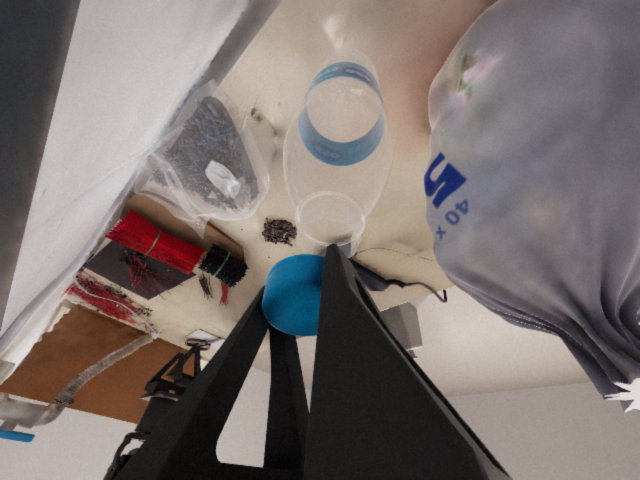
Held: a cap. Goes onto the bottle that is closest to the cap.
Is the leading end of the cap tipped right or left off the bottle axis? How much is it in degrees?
Left, 6°
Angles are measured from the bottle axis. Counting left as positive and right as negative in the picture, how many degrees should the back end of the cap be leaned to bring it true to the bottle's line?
6°
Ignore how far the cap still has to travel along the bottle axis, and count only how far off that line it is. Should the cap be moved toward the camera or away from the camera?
toward the camera
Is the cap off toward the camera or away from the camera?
away from the camera
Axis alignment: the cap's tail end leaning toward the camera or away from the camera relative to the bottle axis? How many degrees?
Toward, 9°
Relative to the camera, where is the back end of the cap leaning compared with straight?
Toward the camera
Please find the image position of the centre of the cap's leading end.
(306, 284)
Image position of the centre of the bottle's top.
(327, 241)
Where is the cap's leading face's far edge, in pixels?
(304, 309)
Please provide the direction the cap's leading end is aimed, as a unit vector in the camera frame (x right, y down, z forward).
[-0.01, -0.60, 0.80]
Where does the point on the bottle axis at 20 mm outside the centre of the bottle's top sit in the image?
(322, 282)
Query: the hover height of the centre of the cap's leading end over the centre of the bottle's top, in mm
13 mm
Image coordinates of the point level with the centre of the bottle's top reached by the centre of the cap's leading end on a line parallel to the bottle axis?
(310, 260)
